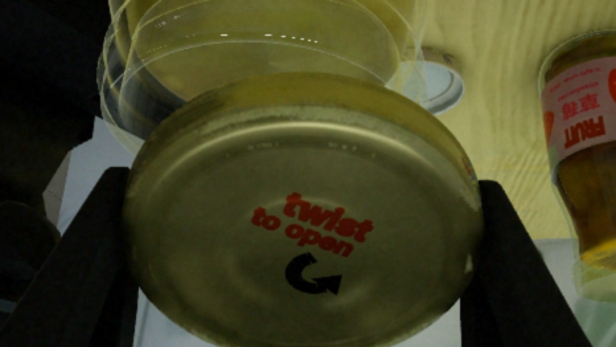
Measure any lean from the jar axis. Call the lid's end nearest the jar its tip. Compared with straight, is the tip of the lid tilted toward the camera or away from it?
The tip is tilted 25° away from the camera.

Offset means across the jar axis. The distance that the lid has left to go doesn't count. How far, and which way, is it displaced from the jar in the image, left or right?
7.1 mm right

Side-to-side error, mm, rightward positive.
7.1 mm

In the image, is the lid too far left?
No

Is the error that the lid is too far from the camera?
Yes

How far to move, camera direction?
6.3 mm toward the camera.
